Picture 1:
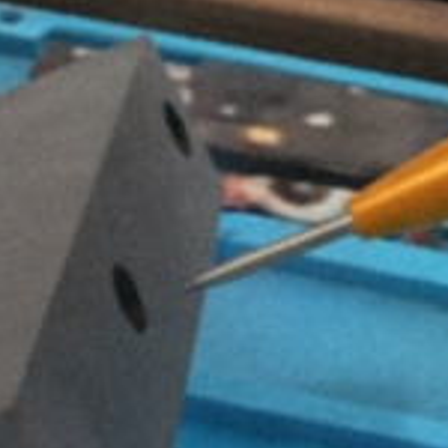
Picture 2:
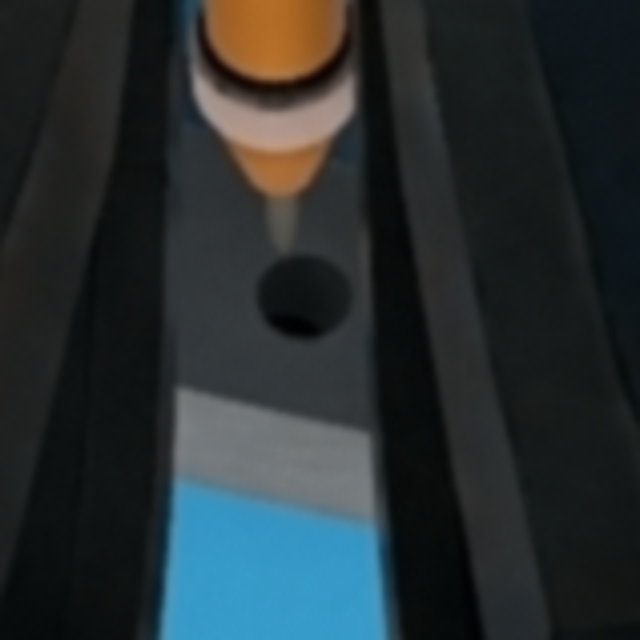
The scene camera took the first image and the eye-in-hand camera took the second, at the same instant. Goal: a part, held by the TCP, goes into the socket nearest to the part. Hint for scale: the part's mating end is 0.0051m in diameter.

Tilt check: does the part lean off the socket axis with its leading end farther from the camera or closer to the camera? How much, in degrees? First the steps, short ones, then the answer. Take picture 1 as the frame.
Leading end at (185, 289)
20 mm back along its center line: (372, 213)
If it were straight, that would be at (371, 215)
The difference has a component of 3.3 px farther from the camera
At about 1.69 px/mm, that's 3.3 / 1.69 = 2.0 mm
Its back end leans asin(2.0 / 20) = 6° that way, so its leading end points closer to the camera
Answer: 6° closer
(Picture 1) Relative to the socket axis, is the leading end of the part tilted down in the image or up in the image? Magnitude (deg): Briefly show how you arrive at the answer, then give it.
Leading end at (185, 289)
20 mm back along its center line: (372, 213)
If it were straight, that would be at (371, 215)
The difference has a component of 1.2 px up in the image
At about 10.22 px/mm, that's 1.2 / 10.22 = 0.1 mm
Its back end leans asin(0.1 / 20) = 0° that way
Answer: 0°
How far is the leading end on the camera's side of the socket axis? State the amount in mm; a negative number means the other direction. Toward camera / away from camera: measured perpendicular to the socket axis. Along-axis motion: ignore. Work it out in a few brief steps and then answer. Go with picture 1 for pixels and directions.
Picture 1: leading end at (185, 289), socket at (129, 298)
Picture 2: leading end at (283, 248), socket at (304, 296)
Let g be the gap along the axis, d the offset away from picture 1's camera, and s the offset downward in picture 1
s ≈ 1.1 mm
In picture 1 it looks 5.4 mm out along the axis: 0.96 g + 0.29 d = 5.4
In picture 2 it looks -2.6 mm across the axis (right is positive): -0.95 d + 0.32 s = -2.6
Solving: g = 4.7 mm, d = 3.1 mm
Answer: -3.1
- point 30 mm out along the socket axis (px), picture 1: (412, 186)
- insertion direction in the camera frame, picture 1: [-0.92, 0.37, 0.13]
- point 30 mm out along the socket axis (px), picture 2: (341, 186)
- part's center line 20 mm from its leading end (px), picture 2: (280, 158)
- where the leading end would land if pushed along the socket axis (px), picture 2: (279, 264)
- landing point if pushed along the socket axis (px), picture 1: (142, 306)
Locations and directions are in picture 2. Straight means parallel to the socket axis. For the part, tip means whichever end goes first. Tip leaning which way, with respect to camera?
Toward the camera.
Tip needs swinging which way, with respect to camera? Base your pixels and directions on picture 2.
Away from the camera.
